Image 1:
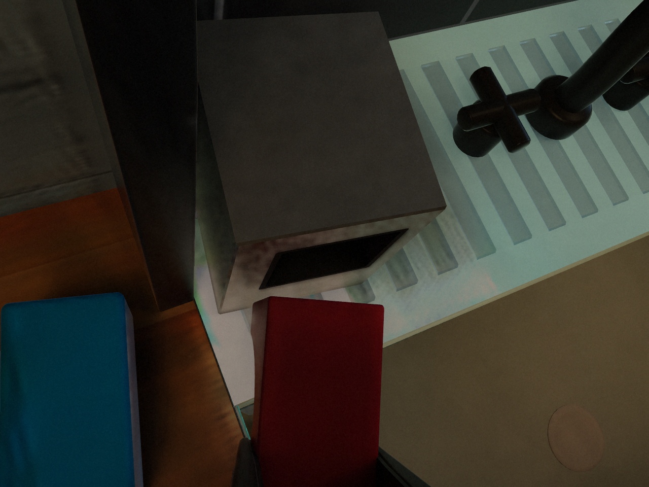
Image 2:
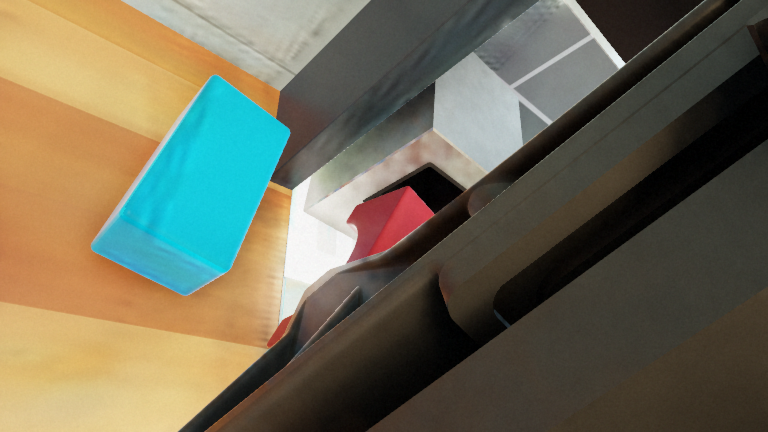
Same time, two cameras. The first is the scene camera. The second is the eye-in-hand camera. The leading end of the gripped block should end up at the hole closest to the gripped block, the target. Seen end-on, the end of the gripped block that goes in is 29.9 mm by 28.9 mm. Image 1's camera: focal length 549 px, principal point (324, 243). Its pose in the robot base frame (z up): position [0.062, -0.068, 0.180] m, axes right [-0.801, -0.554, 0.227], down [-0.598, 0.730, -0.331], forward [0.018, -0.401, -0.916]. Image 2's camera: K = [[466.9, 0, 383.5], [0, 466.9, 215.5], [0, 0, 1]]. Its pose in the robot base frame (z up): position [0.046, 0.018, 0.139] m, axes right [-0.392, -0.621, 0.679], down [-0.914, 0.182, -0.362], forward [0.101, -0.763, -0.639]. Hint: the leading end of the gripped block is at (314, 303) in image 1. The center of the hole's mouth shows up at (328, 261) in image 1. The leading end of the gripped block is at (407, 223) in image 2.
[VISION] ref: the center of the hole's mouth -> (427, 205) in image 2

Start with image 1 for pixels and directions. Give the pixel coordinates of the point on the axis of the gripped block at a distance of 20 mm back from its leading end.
(309, 378)

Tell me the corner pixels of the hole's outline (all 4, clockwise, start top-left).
(282, 253), (401, 231), (365, 266), (264, 287)

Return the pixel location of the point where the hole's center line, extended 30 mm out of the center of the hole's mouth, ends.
(359, 368)

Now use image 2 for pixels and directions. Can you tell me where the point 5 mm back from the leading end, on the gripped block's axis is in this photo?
(402, 233)

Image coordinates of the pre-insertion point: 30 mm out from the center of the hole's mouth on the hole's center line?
(423, 277)

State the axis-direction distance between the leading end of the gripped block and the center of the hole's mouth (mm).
10.0

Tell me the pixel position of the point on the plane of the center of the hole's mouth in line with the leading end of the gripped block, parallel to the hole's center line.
(409, 201)

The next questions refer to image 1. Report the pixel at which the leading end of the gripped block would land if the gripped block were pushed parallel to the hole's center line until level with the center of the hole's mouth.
(305, 268)

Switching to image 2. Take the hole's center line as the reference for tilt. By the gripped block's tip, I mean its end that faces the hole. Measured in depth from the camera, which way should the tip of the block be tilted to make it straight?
Toward the camera

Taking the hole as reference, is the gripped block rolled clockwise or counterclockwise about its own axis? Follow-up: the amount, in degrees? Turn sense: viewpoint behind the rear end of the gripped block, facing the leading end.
1° clockwise

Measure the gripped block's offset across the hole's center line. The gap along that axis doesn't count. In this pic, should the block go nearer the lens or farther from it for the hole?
Farther

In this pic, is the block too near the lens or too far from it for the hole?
Too near

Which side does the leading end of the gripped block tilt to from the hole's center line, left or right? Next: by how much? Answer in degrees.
19° right

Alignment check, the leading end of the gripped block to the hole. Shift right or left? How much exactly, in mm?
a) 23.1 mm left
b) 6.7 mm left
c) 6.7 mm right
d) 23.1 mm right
c

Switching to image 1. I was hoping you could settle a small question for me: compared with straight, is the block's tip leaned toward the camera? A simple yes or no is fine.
Yes

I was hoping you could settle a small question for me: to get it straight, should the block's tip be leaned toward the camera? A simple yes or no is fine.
No

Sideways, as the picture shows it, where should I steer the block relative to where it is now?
Further right

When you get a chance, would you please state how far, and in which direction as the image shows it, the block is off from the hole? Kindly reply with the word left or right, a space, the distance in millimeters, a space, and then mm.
left 6.8 mm
